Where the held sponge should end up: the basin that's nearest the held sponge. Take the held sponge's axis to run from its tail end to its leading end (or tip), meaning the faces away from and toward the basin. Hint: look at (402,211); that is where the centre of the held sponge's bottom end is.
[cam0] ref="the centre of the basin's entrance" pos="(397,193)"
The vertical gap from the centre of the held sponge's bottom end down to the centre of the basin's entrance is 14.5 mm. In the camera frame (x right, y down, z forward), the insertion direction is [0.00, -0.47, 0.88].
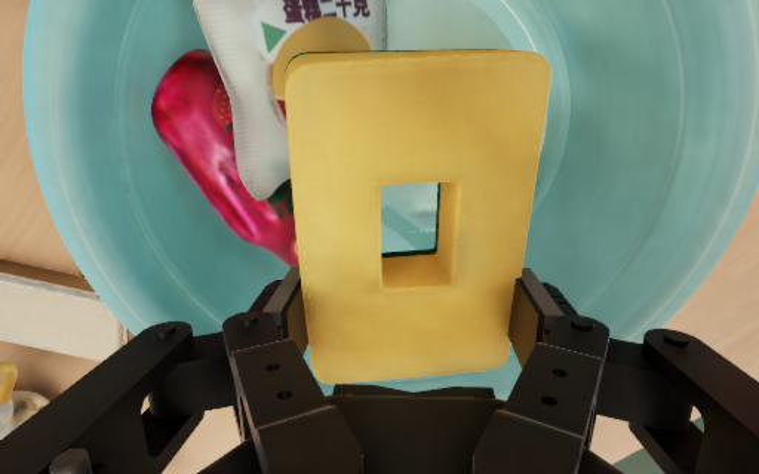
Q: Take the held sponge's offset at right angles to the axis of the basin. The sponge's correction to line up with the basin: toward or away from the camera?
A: Toward
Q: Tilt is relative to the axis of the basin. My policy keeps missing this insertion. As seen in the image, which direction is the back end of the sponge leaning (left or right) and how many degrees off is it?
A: Right, 6.6 degrees
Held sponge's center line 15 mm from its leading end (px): (410,233)
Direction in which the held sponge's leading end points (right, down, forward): [-0.12, -0.47, 0.87]
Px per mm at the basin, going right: 2.8
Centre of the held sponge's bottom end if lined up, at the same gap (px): (399,209)
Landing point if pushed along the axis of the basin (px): (400,194)
